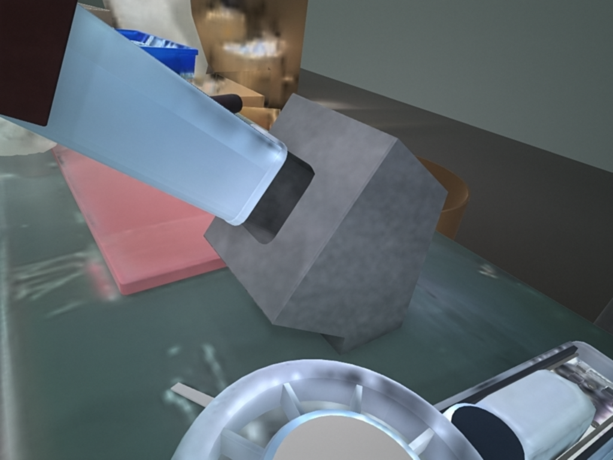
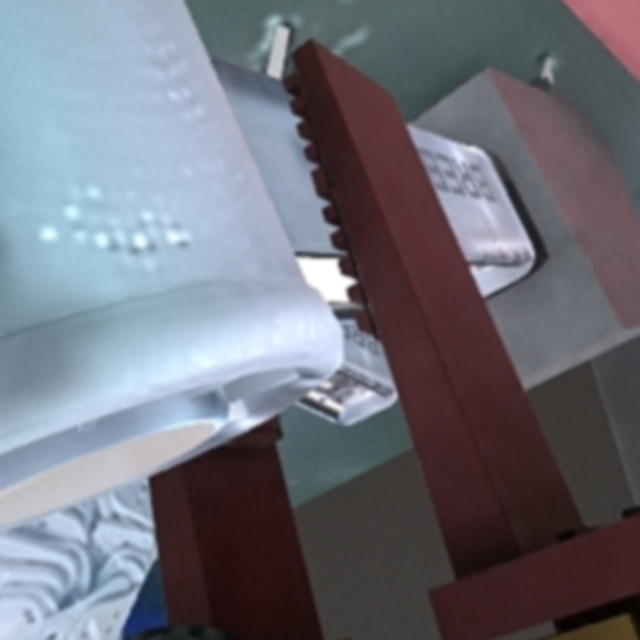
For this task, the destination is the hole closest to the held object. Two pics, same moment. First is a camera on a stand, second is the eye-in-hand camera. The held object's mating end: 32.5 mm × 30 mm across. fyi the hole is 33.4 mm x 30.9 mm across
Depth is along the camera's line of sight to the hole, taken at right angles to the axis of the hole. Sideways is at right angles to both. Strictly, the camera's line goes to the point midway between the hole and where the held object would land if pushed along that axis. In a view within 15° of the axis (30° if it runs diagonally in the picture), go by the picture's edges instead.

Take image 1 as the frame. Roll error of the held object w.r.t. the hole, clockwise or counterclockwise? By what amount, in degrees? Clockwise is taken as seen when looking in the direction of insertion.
1° clockwise
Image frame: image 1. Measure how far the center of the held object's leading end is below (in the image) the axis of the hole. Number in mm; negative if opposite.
-1.7
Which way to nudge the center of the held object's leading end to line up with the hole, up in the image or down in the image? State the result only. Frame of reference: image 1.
Down
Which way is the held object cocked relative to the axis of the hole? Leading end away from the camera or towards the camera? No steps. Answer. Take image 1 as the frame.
Towards
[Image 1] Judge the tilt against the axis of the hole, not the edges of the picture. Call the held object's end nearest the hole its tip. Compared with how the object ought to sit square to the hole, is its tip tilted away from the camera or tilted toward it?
Toward it
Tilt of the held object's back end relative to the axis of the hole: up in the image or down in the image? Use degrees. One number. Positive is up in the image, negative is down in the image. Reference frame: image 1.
1
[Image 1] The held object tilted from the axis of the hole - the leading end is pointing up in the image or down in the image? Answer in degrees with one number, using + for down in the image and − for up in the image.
1
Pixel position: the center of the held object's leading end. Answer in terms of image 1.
x=248, y=175
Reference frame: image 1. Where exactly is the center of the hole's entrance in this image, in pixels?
x=270, y=192
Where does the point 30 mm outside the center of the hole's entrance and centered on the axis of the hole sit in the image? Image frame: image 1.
x=205, y=157
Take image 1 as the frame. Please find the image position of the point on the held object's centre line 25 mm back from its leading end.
x=187, y=139
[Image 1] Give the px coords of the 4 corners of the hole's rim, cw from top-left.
x=273, y=141, x=318, y=170, x=266, y=250, x=229, y=211
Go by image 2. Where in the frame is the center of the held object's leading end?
x=456, y=233
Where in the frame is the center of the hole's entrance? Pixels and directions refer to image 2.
x=469, y=232
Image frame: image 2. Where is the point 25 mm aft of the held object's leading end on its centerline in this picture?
x=408, y=227
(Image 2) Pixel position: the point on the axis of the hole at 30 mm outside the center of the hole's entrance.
x=407, y=228
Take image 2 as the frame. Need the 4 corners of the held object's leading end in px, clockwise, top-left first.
x=377, y=202, x=481, y=138, x=543, y=266, x=431, y=324
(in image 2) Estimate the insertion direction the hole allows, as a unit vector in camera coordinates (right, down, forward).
[0.54, -0.01, 0.84]
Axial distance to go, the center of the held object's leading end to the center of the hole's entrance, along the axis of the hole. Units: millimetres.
11.4 mm
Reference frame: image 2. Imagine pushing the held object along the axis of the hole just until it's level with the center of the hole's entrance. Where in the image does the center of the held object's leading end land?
x=477, y=234
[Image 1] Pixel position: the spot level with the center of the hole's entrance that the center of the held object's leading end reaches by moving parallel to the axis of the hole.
x=270, y=187
